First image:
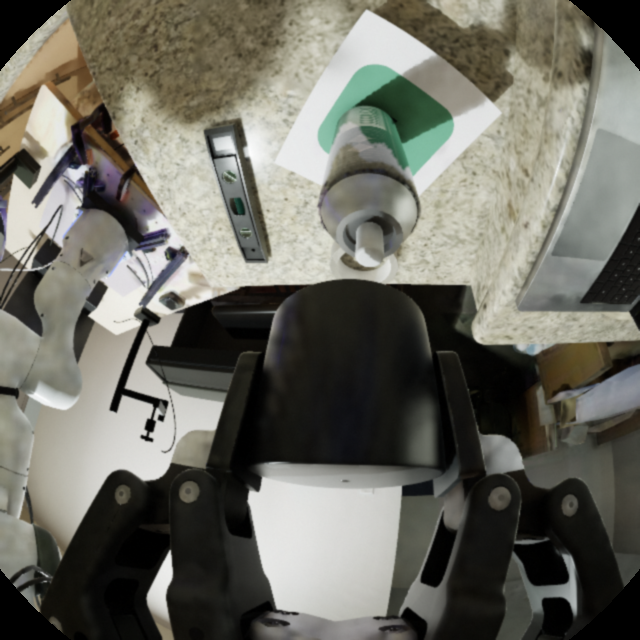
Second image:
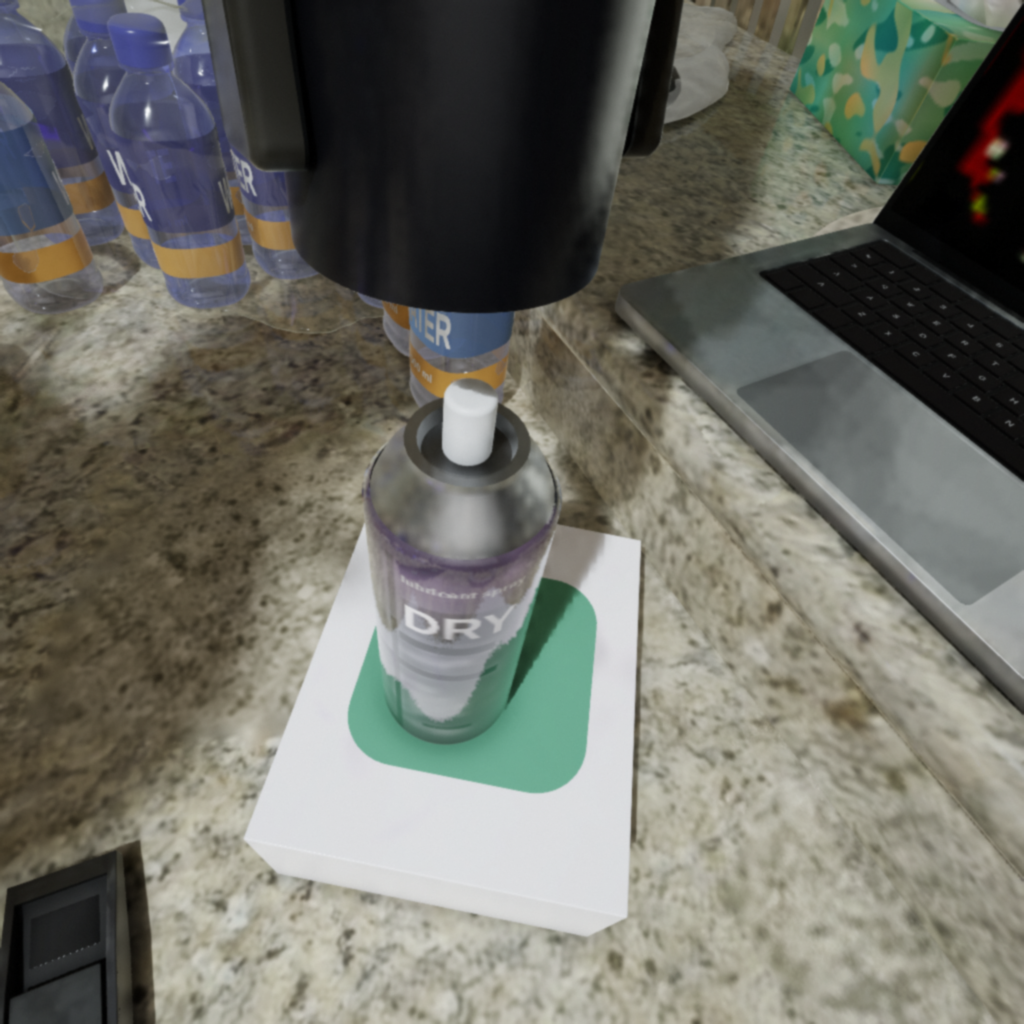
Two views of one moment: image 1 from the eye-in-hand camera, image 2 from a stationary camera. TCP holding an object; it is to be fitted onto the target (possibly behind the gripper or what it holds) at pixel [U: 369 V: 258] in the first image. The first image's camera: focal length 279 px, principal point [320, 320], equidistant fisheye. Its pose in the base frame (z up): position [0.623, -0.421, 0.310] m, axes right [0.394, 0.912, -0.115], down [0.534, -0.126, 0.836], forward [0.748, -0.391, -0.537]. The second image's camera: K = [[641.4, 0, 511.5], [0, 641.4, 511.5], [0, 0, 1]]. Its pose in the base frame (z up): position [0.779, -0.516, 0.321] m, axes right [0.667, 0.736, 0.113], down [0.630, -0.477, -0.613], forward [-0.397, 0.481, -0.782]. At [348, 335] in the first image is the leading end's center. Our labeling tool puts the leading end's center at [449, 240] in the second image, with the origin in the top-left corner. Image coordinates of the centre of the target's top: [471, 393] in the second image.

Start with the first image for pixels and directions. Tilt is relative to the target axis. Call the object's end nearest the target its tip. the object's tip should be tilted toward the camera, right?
yes

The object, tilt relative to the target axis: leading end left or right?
Left

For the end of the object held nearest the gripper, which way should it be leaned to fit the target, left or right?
left

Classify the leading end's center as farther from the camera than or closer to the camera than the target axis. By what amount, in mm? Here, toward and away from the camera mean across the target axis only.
Farther, 0.4 mm

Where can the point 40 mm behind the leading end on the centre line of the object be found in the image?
[346, 456]

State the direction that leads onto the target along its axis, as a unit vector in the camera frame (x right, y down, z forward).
[0.11, -0.84, 0.54]

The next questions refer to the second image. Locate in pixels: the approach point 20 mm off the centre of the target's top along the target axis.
[478, 315]

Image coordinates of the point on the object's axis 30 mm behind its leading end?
[461, 22]

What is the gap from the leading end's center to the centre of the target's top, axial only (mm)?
36.5 mm

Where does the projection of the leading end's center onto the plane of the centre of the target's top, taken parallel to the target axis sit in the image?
[443, 400]

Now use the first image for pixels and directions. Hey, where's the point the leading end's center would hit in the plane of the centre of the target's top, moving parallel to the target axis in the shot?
[353, 258]

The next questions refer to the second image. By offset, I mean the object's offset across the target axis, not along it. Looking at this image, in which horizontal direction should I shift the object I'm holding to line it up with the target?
To the right.
